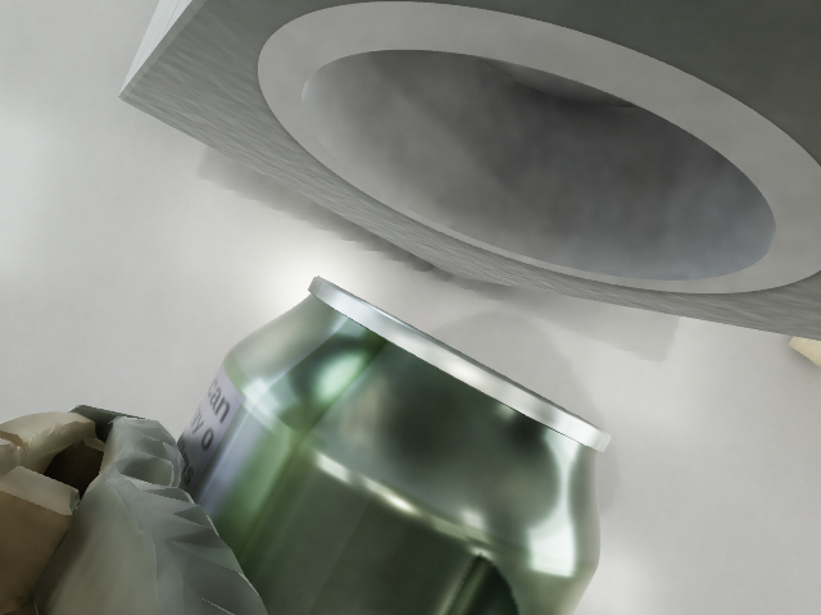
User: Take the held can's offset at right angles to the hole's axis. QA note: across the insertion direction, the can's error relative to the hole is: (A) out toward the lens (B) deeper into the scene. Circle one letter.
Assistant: B
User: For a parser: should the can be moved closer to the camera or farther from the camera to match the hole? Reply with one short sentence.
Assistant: It should be moved closer to the camera.
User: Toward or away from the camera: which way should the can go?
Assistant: Toward the camera
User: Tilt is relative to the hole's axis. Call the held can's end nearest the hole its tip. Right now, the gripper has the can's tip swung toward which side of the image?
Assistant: Right
